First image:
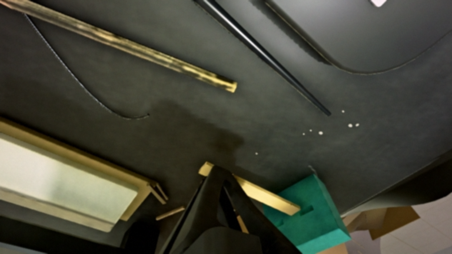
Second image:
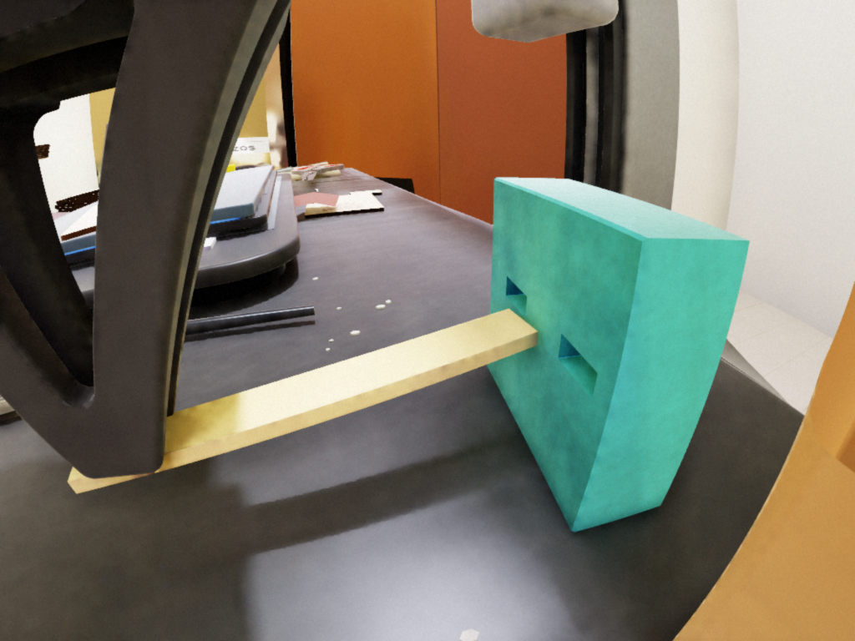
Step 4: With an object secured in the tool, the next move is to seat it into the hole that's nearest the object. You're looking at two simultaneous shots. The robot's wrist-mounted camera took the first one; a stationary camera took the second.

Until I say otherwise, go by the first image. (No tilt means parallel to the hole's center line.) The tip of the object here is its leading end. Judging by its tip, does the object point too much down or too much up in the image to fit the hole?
up
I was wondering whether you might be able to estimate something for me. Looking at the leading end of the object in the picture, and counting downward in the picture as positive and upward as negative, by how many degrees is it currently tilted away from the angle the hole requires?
-11°
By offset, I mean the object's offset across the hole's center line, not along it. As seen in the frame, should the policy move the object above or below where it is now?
Above
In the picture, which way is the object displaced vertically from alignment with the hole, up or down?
Down
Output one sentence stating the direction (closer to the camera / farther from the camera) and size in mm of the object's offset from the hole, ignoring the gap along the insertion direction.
The object is 6.6 mm farther from the camera.
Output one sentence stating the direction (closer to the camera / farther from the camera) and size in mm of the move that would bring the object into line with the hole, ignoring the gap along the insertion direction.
Move it 6.6 mm closer to the camera.
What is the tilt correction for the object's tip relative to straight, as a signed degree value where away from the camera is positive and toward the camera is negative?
+13°
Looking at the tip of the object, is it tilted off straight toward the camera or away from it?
Toward
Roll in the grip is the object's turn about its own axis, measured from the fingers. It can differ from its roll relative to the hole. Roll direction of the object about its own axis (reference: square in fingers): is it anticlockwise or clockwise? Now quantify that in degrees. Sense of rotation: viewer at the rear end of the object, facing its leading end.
5° clockwise
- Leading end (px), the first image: (295, 211)
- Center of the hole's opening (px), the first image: (306, 210)
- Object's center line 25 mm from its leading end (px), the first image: (271, 199)
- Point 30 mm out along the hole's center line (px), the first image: (284, 193)
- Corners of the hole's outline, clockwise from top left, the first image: (298, 211), (311, 204), (313, 209), (300, 216)
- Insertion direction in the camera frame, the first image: [0.68, 0.59, 0.44]
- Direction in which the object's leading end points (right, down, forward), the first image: [0.85, 0.46, 0.24]
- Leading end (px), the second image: (524, 325)
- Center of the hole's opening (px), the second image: (515, 296)
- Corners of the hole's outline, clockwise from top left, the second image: (506, 275), (527, 296), (525, 318), (505, 295)
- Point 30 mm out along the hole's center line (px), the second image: (371, 307)
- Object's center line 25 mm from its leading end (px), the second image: (405, 365)
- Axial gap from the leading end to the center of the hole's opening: 0.9 mm
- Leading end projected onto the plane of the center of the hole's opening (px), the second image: (528, 325)
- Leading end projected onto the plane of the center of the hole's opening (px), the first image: (296, 211)
